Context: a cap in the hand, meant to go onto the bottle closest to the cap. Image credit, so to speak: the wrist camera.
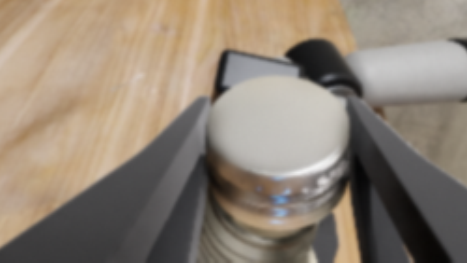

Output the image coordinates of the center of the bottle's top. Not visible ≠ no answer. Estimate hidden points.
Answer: (266, 187)

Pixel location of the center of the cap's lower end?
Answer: (277, 164)

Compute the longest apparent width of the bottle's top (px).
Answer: 119

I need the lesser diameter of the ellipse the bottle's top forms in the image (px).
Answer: 96

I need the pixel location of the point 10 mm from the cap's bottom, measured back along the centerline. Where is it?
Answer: (277, 137)

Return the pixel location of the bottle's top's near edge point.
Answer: (248, 238)

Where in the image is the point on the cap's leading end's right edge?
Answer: (348, 181)

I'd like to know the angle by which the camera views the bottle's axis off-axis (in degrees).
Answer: 40.3

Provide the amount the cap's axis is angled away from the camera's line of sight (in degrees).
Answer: 42.2

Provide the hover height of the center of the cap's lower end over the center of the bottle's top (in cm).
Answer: 1.02

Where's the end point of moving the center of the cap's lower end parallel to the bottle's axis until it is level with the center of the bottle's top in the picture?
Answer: (269, 189)

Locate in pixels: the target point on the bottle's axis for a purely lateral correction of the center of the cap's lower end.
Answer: (275, 162)

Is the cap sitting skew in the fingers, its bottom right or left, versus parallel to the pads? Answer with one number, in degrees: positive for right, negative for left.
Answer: 0.0

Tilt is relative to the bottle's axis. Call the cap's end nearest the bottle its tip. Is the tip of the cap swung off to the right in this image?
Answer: Yes.

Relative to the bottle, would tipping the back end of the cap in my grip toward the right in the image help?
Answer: Yes
